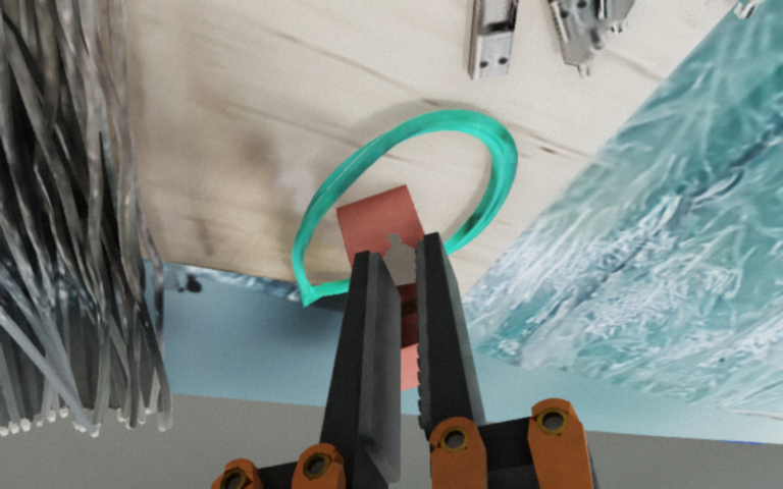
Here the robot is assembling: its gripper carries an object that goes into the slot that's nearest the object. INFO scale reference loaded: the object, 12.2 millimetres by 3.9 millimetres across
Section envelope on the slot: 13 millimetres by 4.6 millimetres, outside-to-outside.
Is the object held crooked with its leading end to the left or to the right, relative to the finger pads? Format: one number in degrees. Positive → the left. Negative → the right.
0
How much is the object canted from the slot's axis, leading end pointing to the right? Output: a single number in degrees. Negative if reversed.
2
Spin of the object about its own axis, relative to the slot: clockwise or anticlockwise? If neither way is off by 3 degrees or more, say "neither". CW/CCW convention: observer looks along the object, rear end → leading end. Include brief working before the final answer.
Across its leading end, its midline runs from (393,290) to (431,283)
Matched to the slot, that would run from (393,293) to (431,279)
So it's rolled about 17° clockwise
So: clockwise
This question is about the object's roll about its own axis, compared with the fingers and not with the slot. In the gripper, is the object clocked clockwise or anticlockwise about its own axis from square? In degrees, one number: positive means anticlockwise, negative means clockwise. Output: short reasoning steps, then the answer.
Across its leading end, its midline runs from (393,290) to (431,283)
Square in the fingers, that would run from (393,291) to (431,281)
So it's rolled about 6° clockwise
So: -6
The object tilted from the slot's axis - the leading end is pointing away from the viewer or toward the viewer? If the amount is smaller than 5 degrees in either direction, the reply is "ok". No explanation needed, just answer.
toward
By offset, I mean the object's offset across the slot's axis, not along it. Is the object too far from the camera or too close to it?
Too close to the camera, by 2.0 mm.
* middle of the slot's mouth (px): (411,306)
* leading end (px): (412,286)
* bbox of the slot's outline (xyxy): [390, 294, 432, 318]
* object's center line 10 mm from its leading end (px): (401,261)
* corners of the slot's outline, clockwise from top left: (390,307), (428,294), (432,305), (394,318)
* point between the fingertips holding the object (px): (407,275)
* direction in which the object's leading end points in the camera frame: [0.33, 0.77, 0.55]
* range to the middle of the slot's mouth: 20.6 cm
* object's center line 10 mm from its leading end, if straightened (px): (405,268)
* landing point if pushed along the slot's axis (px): (420,308)
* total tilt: 18 degrees
